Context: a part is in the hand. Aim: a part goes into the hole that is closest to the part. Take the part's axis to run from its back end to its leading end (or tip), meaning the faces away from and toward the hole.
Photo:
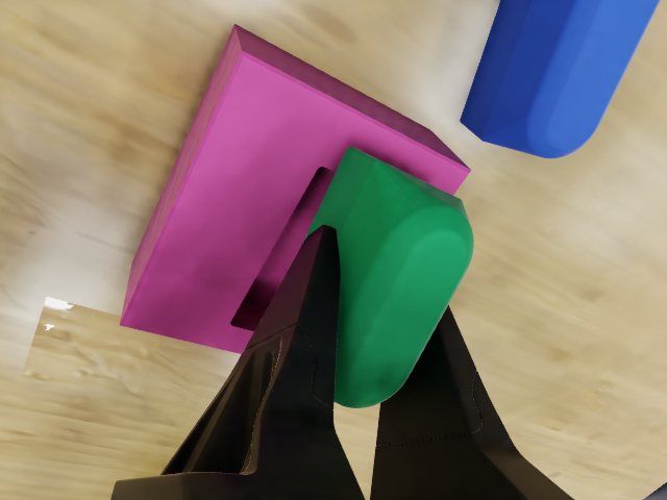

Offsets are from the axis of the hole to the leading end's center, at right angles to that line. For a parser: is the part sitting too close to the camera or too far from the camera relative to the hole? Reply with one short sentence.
It is too close to the camera.
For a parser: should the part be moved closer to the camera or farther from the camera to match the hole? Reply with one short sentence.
It should be moved farther from the camera.
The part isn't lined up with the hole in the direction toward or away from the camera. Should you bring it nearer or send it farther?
Farther
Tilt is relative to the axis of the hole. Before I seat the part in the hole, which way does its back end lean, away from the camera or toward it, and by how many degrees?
Toward the camera, by 8 degrees.
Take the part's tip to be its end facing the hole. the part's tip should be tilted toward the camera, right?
yes
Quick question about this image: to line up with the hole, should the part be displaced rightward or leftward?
It should be displaced leftward.
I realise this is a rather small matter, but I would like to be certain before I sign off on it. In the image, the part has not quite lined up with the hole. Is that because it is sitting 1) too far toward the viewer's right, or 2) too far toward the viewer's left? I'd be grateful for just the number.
1
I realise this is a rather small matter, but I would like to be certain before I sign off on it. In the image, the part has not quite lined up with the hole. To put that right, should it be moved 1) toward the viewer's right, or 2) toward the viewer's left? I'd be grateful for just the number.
2
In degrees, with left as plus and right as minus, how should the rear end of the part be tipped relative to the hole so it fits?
+12°
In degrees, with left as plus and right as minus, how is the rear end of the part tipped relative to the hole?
-12°
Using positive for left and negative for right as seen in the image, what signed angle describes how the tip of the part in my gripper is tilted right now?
12°
